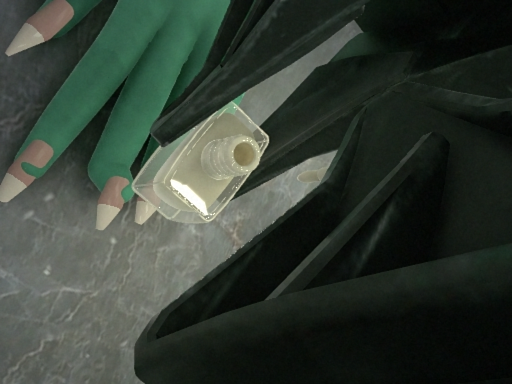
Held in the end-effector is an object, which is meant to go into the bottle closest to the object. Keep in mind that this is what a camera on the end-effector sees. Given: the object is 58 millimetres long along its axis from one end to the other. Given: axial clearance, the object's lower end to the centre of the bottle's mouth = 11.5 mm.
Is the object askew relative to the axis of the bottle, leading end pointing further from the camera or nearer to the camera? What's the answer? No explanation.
Further
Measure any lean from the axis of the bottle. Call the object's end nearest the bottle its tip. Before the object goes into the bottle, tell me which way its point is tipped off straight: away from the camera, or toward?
Away
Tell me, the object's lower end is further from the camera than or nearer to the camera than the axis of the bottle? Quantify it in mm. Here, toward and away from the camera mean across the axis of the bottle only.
Further, 9.0 mm
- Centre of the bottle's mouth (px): [244, 154]
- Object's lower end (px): [300, 177]
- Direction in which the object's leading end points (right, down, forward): [-0.48, 0.05, 0.87]
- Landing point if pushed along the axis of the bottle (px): [276, 181]
